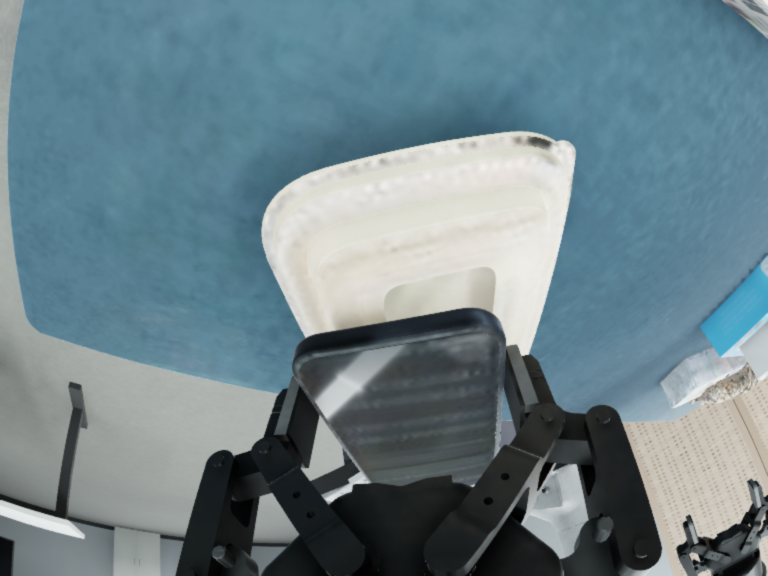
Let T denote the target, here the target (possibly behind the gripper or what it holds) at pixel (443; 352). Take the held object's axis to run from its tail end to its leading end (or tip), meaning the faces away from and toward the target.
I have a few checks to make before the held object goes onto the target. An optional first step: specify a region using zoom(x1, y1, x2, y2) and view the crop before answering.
zoom(230, 140, 640, 550)
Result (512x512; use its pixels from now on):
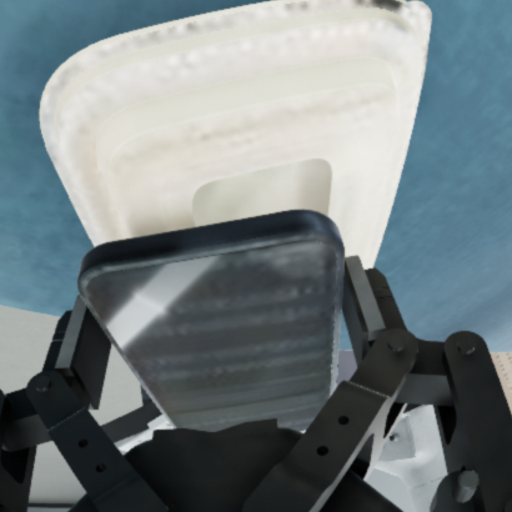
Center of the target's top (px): [266, 265]
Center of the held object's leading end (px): [237, 357]
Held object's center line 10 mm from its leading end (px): [239, 378]
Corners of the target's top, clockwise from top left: [103, 157], [400, 93], [346, 316], [187, 355]
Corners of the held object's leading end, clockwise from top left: [66, 242], [339, 198], [328, 411], [185, 430]
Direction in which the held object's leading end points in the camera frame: [-0.02, -0.66, 0.75]
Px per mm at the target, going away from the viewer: 1.2
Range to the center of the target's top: 19.5 cm
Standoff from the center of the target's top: 0.0239 m
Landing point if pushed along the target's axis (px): [226, 309]
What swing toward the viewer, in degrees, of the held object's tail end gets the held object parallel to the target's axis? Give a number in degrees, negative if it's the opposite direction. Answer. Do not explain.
-8
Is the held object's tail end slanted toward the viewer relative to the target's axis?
Yes
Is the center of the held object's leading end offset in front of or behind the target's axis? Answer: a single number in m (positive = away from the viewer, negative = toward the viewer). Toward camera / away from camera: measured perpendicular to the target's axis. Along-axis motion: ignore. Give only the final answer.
+0.0302
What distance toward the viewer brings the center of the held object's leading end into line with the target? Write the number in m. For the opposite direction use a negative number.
+0.0302
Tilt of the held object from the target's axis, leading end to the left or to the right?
Right
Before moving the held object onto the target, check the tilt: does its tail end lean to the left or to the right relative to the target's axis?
Left
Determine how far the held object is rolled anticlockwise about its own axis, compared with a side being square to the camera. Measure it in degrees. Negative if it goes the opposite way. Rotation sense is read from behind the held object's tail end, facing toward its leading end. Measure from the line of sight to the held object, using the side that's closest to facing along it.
+5
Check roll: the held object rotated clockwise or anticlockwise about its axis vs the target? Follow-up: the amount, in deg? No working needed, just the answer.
Anticlockwise, 3 degrees
